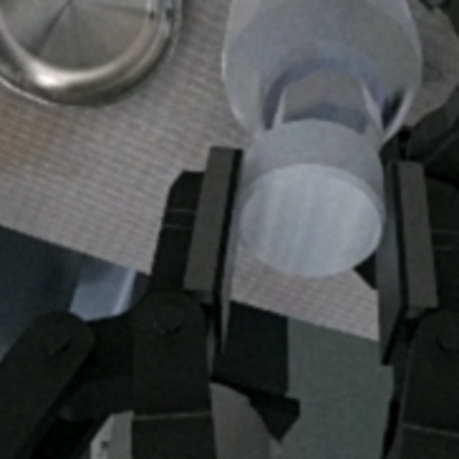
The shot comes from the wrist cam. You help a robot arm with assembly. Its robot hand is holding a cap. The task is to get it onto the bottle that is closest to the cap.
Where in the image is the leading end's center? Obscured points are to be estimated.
x=312, y=177
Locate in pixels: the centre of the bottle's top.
x=329, y=145
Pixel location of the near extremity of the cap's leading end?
x=307, y=119
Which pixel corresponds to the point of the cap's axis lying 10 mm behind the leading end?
x=311, y=207
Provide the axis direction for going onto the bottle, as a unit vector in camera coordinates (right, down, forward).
[-0.03, -0.60, 0.80]
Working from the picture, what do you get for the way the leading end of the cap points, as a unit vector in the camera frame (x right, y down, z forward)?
[0.03, -0.63, 0.77]
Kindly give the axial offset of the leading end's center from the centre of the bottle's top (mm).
9.6
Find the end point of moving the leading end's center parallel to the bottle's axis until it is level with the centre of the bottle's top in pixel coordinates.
x=311, y=152
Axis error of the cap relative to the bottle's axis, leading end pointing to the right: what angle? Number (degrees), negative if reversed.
4
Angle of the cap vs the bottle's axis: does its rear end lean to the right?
No
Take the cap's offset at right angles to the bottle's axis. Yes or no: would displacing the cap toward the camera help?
Yes
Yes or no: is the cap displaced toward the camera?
No
